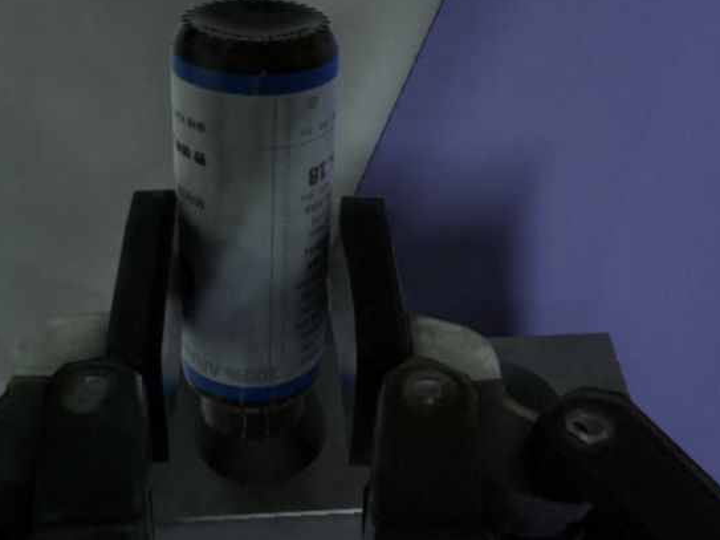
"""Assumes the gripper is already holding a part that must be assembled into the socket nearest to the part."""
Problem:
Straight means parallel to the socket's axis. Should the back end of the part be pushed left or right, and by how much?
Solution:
Left, 4°

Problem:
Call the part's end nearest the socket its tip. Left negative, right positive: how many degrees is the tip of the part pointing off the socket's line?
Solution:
-4°

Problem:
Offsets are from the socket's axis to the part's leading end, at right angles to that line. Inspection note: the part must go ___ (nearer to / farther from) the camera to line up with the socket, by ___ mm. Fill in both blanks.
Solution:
Farther from, 2.4 mm

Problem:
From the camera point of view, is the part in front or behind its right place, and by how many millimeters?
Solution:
In front, 2.4 mm

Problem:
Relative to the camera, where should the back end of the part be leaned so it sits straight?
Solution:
Toward the camera

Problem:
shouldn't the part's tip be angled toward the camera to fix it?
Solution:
no

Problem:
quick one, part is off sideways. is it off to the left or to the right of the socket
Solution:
to the left

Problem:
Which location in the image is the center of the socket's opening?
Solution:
(260, 425)

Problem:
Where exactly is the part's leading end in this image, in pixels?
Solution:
(252, 404)

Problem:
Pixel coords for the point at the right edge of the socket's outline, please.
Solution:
(326, 418)

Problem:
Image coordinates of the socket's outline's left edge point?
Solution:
(192, 432)

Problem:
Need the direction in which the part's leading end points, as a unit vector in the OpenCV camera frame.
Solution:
[-0.04, 0.86, 0.51]

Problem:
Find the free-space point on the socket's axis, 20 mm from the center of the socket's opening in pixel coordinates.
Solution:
(254, 359)

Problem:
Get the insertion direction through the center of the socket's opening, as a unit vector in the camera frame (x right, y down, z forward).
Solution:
[0.01, 0.70, 0.71]

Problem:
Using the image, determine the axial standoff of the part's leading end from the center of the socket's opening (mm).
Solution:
10.3

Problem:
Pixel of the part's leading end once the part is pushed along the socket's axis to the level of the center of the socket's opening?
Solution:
(254, 437)

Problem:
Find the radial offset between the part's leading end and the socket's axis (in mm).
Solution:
2.7
